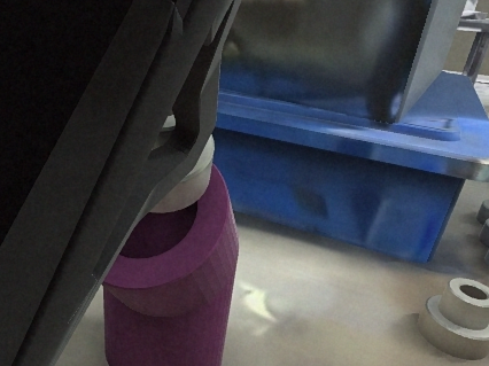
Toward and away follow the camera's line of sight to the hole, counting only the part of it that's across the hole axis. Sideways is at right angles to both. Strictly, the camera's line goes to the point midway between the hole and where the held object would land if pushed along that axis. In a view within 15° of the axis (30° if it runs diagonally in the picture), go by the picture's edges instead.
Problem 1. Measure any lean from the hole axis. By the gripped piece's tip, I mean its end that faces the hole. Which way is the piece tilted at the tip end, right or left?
Left
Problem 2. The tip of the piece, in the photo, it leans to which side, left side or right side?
left
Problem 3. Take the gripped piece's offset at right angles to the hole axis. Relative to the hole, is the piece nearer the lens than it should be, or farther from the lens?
Farther
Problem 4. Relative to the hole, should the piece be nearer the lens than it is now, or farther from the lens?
Nearer
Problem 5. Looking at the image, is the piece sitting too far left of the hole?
No
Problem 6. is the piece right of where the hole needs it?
yes
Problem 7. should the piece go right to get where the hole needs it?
no
